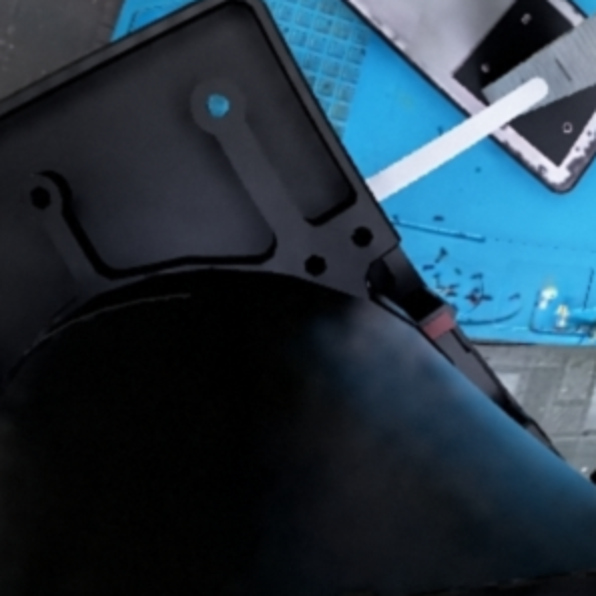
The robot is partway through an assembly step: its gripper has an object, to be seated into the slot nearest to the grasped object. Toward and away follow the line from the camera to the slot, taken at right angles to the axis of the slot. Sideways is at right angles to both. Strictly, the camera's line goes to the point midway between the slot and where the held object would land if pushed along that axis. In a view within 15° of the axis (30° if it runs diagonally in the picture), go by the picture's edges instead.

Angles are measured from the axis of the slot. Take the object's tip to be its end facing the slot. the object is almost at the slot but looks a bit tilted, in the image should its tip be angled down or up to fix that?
its tip should be angled up.
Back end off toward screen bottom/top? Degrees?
Toward screen top, 1.8°
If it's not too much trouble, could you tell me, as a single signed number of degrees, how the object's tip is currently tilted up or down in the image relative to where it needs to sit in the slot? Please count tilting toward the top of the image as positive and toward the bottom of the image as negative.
-1.8°
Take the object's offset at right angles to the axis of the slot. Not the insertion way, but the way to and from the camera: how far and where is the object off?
3.4 mm too far from the camera
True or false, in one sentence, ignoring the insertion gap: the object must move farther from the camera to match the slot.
False, it must not move farther from the camera.
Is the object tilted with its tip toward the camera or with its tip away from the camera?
It's tilted 3.2° with its tip toward the camera.
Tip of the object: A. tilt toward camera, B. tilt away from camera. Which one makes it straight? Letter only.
B
